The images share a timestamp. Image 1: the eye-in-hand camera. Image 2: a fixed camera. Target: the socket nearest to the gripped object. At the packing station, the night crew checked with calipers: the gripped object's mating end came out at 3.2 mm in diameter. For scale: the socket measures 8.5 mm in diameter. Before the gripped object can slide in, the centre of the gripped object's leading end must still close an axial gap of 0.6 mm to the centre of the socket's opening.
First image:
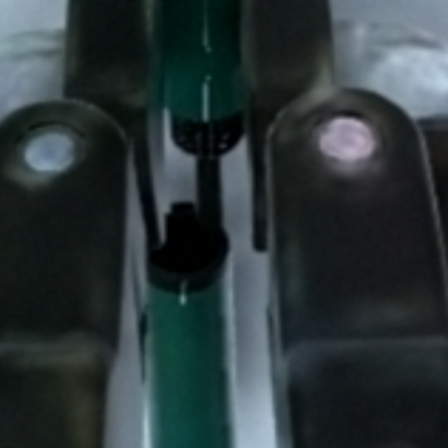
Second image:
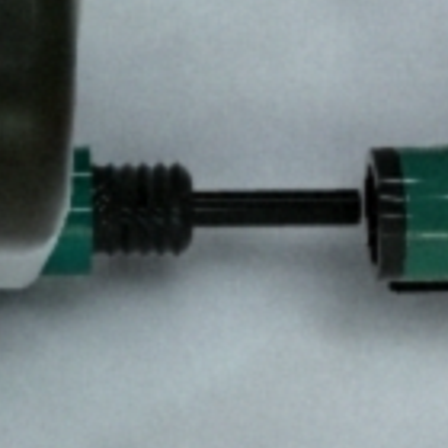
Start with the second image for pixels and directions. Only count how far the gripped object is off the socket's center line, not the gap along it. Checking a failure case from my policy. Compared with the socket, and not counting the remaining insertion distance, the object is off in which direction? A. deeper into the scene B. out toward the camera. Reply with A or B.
A
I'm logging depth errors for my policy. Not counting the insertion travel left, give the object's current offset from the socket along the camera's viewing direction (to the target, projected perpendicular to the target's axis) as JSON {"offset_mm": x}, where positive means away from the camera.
{"offset_mm": 4.6}
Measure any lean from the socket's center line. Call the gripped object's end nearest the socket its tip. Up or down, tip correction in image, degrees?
Up 2°
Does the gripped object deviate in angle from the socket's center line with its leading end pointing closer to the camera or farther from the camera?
farther
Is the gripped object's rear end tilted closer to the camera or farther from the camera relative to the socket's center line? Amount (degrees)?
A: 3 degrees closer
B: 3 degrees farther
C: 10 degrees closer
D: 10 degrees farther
A
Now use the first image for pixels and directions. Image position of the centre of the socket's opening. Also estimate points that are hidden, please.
(181,245)
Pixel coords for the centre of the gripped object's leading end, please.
(210,221)
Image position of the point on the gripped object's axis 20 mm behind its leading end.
(205,102)
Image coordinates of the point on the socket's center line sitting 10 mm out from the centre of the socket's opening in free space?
(178,184)
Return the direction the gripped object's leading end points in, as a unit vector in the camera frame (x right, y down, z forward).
[0.10, 0.70, 0.71]
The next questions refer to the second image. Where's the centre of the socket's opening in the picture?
(372,215)
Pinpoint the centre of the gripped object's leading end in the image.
(358,207)
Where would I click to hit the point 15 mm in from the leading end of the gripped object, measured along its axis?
(185,209)
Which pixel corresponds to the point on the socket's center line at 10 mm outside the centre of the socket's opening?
(253,221)
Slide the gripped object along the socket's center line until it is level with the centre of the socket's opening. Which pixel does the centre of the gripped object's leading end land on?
(365,207)
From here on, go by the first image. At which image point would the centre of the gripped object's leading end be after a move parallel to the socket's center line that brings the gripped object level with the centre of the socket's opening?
(211,225)
